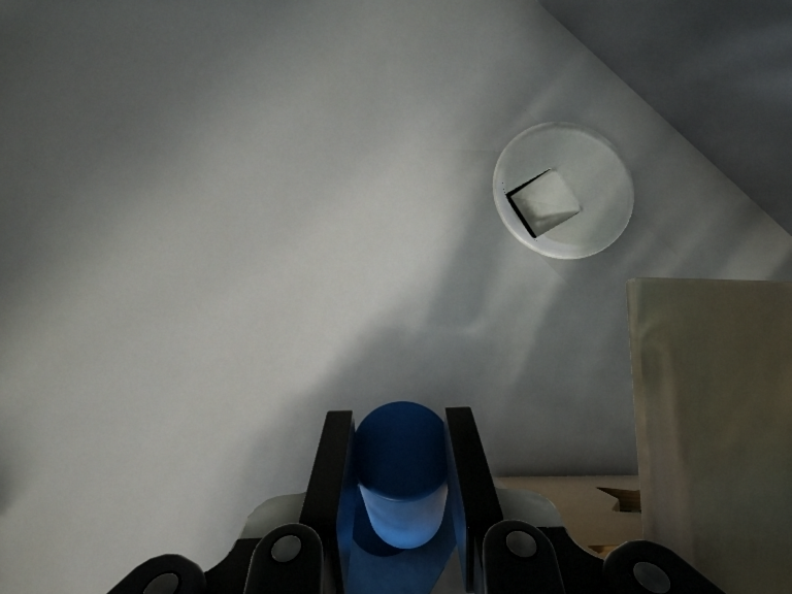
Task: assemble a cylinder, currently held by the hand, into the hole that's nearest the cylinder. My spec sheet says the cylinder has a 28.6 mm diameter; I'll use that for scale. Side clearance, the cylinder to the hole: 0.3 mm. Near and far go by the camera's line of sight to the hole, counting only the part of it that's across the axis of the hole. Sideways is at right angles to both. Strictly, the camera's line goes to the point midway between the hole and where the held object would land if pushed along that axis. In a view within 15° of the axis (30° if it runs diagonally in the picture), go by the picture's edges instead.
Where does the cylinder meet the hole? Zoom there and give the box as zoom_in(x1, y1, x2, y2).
zoom_in(310, 404, 500, 594)
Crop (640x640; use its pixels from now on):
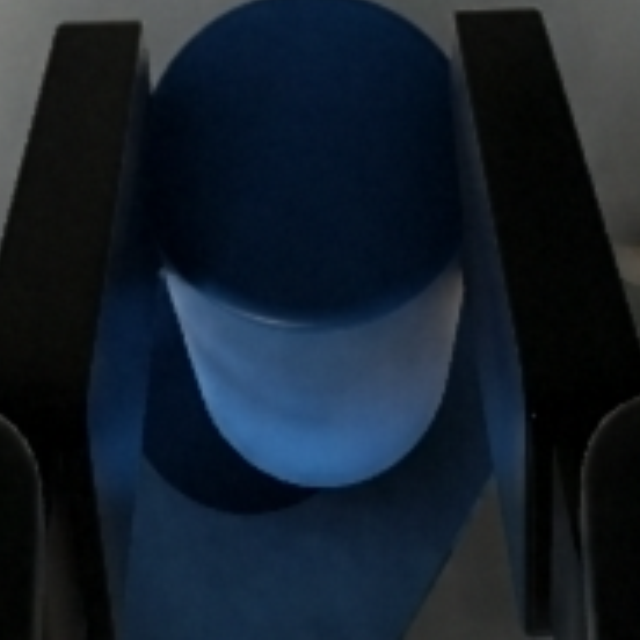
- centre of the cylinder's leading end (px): [322, 344]
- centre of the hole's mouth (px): [248, 365]
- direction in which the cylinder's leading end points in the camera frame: [0.04, 0.67, 0.74]
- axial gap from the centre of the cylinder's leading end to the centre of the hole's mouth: 4.2 mm
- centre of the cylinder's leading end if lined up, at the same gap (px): [252, 354]
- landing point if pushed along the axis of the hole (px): [317, 355]
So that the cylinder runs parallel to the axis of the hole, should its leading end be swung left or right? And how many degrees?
left, 7.5°
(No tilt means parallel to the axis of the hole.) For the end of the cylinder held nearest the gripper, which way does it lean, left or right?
left
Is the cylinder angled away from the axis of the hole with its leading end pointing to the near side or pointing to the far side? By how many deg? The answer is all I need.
far side, 3.7°
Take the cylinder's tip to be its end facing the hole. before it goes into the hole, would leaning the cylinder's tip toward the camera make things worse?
no
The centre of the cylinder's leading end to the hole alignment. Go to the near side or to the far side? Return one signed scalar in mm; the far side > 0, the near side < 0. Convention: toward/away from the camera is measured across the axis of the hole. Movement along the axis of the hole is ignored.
-4.1
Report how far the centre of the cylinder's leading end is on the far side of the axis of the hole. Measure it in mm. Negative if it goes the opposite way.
4.1
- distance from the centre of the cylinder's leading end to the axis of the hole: 8.1 mm
